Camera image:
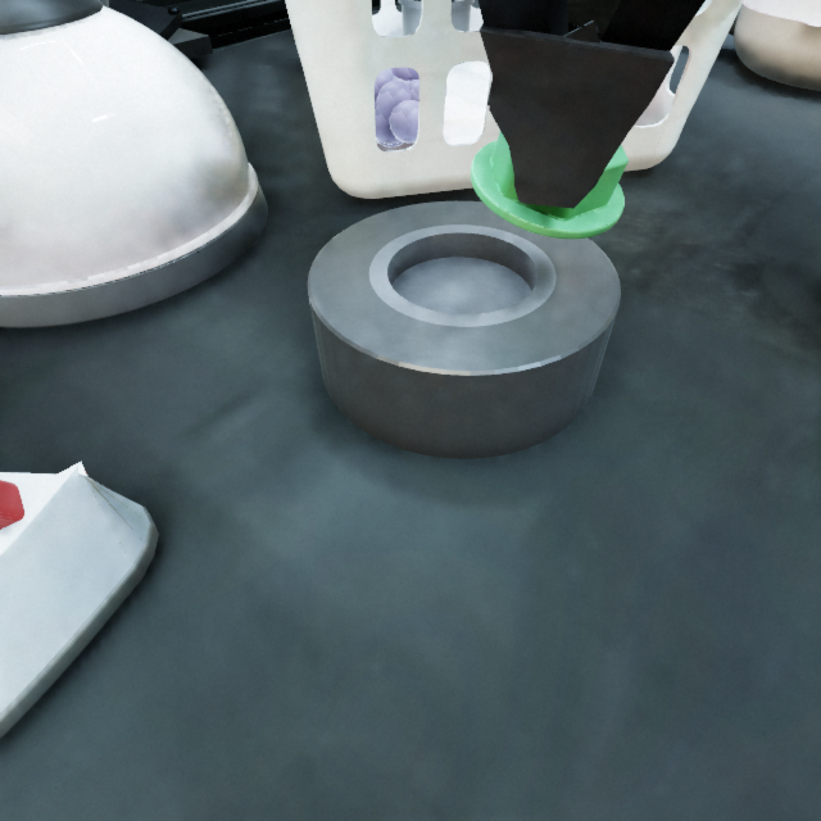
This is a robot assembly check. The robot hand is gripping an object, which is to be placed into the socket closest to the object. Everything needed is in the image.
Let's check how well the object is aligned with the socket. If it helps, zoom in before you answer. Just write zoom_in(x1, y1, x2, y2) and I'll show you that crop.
zoom_in(320, 0, 810, 490)
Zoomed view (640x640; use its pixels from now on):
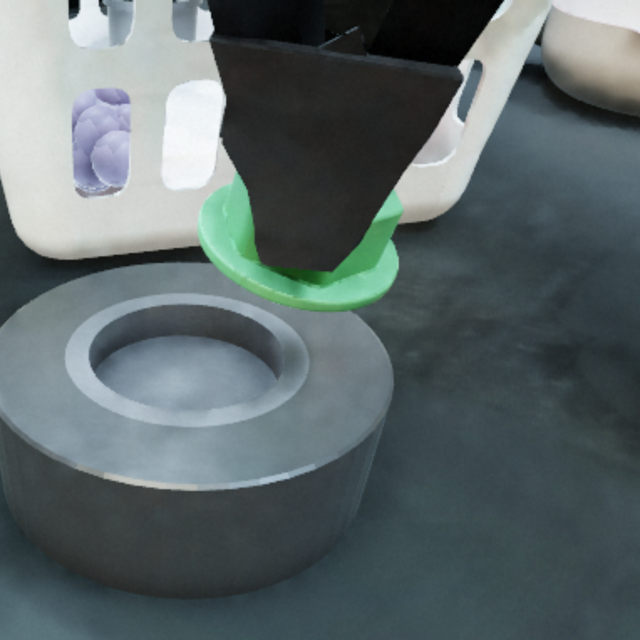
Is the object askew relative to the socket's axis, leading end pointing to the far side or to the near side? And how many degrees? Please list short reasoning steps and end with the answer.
Leading end at [295, 247]
10 mm back along its center line: [316, 191]
If it were straight, that would be at [305, 186]
The difference has a component of 3.2 px to the near side
At about 2.42 px/mm, that's 3.2 / 2.42 = 1.3 mm
Its upper end leans asin(1.3 / 10) = 7° that way, so its leading end points to the far side
Answer: 7° to the far side
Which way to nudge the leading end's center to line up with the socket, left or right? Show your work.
Leading end at [295, 247], socket at [186, 352]
Gap along the axis ≈ 22.1 mm
Pushed straight in, it lands at [276, 361]
Its miss has a component of 91.2 px right
Scale that way ≈ 5.22 px/mm
Offset = 91.2 / 5.22 = 17.5 mm
Answer: Left
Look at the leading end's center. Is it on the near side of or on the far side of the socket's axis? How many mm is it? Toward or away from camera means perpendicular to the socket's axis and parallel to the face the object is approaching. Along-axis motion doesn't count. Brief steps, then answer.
Leading end at [295, 247], socket at [186, 352]
Gap along the axis ≈ 22.1 mm
Pushed straight in, it lands at [276, 361]
Its miss has a component of 1.6 px to the near side
Scale that way ≈ 2.82 px/mm
Offset = 1.6 / 2.82 = 0.6 mm
Answer: 0.6 mm to the near side
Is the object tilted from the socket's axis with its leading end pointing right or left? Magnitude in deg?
11° left
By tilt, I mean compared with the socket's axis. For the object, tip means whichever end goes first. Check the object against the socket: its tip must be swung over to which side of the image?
Right
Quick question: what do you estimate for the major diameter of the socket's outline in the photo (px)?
196
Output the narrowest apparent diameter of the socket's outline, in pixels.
106
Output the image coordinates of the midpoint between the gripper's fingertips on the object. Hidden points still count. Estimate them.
[298, 219]
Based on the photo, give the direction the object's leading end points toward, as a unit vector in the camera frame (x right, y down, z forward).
[-0.15, 0.56, 0.81]
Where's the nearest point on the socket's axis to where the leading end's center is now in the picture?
[192, 240]
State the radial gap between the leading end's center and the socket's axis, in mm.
17.5
